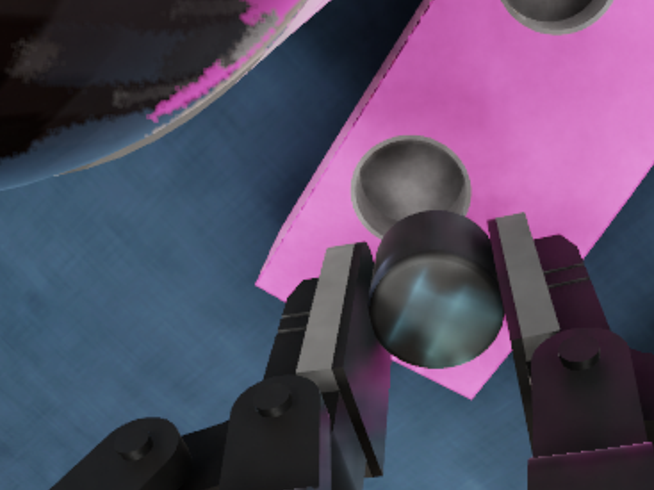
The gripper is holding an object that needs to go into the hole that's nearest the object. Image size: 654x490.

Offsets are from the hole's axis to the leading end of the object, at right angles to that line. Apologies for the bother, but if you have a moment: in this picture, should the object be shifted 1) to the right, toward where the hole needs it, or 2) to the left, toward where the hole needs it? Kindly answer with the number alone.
2
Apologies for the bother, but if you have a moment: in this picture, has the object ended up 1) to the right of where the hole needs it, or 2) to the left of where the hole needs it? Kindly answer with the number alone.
1
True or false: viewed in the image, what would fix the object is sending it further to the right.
False
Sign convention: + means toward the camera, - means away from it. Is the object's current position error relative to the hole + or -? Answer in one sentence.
The error is -.
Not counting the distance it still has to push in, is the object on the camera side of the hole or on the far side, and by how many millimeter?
On the far side, 5.6 mm.
